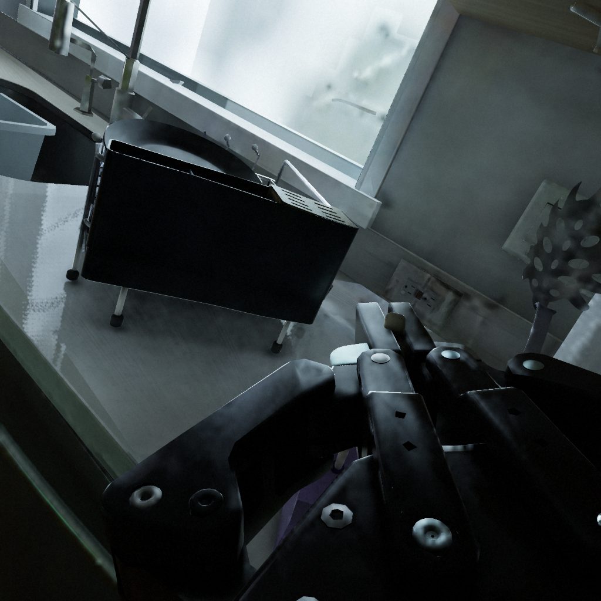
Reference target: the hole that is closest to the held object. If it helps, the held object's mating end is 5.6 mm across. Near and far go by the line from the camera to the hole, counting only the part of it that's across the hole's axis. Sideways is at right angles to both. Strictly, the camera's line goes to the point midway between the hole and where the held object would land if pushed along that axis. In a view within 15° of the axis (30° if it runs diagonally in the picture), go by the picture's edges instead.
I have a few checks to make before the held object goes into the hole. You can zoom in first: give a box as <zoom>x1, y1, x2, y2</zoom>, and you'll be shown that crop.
<zoom>270, 420, 370, 520</zoom>
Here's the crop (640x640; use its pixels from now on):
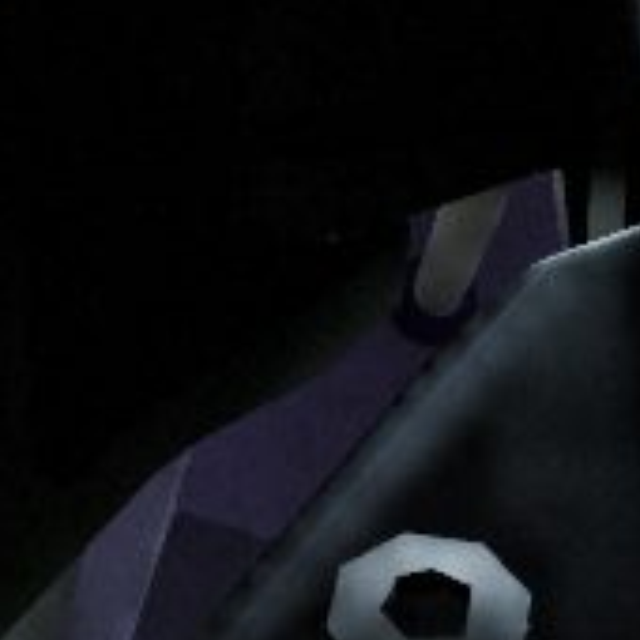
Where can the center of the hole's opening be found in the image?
(431, 301)
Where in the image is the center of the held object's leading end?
(437, 293)
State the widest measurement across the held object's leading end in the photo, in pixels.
52 px
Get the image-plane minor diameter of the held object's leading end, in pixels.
49 px
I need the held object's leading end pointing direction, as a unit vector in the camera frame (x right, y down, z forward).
[-0.01, 0.50, 0.87]
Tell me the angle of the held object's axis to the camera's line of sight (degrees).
12 degrees
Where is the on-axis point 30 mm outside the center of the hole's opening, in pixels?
(492, 154)
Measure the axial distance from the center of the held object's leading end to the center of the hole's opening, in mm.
5 mm
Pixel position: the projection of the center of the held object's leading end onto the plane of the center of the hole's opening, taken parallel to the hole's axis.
(427, 317)
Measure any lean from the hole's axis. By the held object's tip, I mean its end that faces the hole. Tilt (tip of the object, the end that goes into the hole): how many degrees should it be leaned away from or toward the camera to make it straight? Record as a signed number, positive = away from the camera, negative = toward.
-21°
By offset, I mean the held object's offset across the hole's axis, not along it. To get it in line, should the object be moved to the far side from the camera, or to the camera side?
To the far side from the camera, 2 mm.
